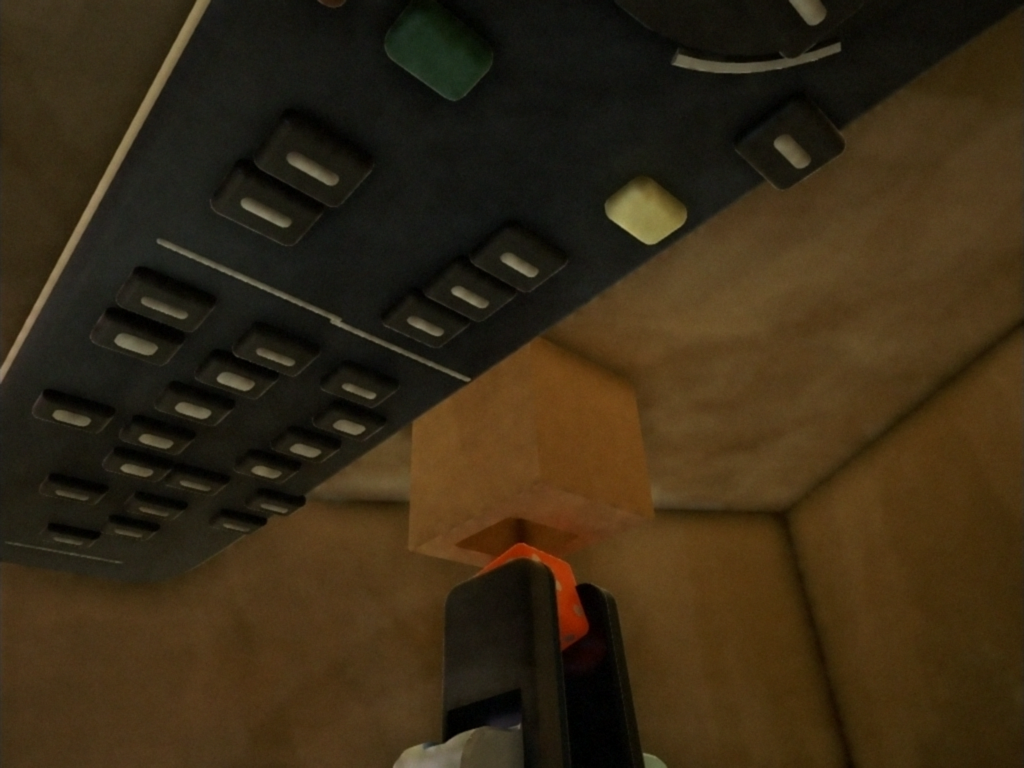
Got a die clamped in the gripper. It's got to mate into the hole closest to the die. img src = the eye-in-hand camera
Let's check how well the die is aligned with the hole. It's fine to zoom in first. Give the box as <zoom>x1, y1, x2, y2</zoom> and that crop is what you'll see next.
<zoom>420, 440, 640, 660</zoom>
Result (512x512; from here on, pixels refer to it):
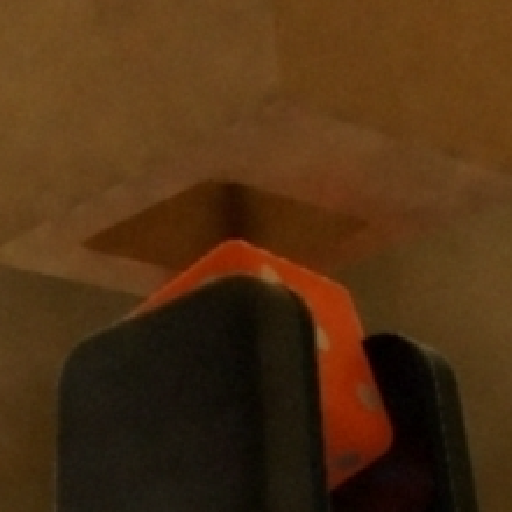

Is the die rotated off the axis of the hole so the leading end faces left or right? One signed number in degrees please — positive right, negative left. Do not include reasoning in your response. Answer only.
-10.9

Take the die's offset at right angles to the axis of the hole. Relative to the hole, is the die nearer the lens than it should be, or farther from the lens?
Farther

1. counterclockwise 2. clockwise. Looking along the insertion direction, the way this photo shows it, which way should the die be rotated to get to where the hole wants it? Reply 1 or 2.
1

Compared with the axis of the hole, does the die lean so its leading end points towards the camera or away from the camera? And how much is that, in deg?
14.1 deg away

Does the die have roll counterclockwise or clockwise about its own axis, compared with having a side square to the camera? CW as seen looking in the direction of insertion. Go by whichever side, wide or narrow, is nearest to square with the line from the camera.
counterclockwise

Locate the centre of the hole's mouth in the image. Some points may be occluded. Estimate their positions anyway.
(225, 234)

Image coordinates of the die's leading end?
(226, 305)

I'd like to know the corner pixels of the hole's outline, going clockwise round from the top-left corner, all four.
(73, 245), (212, 175), (379, 223), (236, 284)

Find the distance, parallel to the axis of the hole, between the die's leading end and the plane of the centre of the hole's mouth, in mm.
4 mm

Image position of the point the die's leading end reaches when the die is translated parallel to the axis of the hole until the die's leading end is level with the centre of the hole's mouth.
(223, 257)
